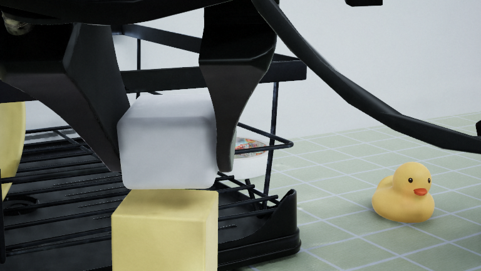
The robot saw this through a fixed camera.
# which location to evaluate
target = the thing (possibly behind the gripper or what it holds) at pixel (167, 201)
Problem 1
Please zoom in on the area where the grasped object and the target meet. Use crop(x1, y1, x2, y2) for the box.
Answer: crop(60, 20, 260, 220)
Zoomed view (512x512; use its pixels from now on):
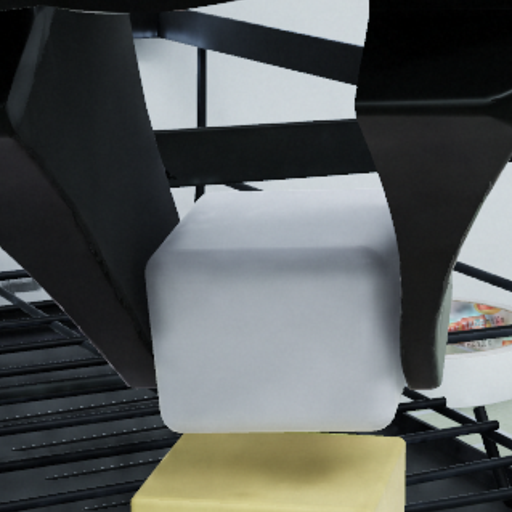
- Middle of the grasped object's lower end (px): [297, 392]
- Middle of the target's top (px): [274, 463]
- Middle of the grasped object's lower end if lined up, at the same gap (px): [274, 403]
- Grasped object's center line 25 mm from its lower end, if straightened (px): [297, 226]
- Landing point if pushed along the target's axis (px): [297, 452]
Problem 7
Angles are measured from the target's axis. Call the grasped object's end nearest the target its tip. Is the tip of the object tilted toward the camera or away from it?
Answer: away
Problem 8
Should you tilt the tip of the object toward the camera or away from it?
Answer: toward
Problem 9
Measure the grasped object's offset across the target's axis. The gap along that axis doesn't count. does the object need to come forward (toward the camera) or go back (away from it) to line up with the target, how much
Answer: forward, 5.1 mm
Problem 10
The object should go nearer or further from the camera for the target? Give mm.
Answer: Nearer, 5.1 mm.
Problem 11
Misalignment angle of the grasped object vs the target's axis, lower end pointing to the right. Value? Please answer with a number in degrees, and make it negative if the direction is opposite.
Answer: 5
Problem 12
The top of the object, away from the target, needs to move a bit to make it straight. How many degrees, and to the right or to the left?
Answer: 5° to the right
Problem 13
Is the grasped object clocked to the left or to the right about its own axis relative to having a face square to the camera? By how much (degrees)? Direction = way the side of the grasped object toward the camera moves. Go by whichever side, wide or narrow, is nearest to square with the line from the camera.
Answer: Left, 12°
